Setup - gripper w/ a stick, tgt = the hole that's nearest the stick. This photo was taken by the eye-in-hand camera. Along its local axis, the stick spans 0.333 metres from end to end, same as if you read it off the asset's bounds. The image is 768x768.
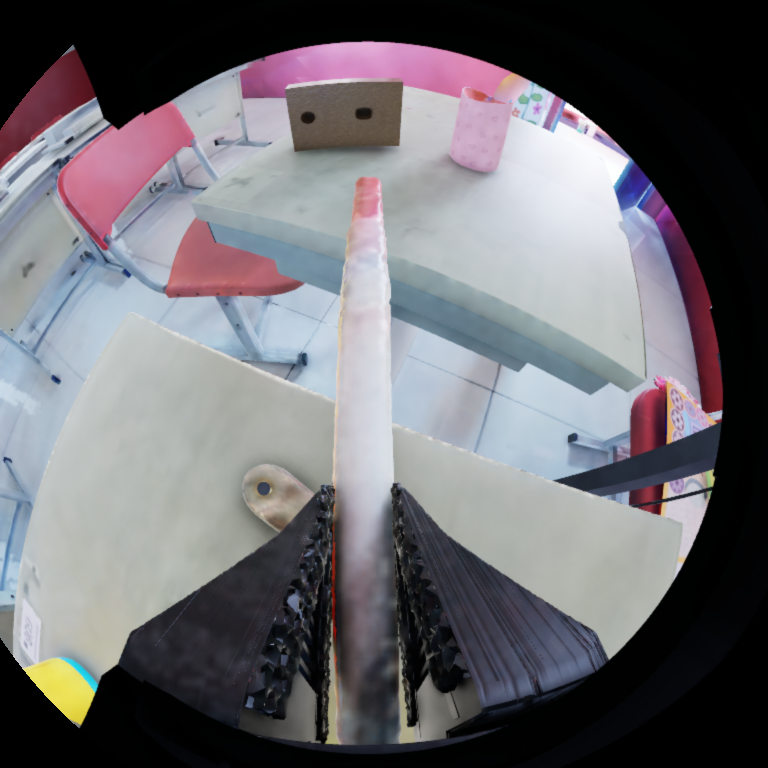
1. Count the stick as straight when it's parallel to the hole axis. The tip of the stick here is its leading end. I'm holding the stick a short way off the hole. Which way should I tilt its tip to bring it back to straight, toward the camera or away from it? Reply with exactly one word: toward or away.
toward
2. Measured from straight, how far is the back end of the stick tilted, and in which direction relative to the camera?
6.8°, toward the camera
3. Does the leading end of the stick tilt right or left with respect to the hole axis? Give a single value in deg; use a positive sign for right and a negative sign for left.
2.5
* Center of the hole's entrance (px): (363, 113)
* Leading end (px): (368, 185)
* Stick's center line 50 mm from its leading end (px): (367, 217)
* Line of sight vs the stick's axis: 24.2°
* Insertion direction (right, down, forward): [-0.07, -0.92, 0.40]
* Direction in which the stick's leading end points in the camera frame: [-0.02, -0.87, 0.50]
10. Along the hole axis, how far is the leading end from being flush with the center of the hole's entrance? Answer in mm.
Hard to tell at this size: roughly 173 to 216 mm. A closer look would settle it.
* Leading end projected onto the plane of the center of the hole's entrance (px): (363, 113)
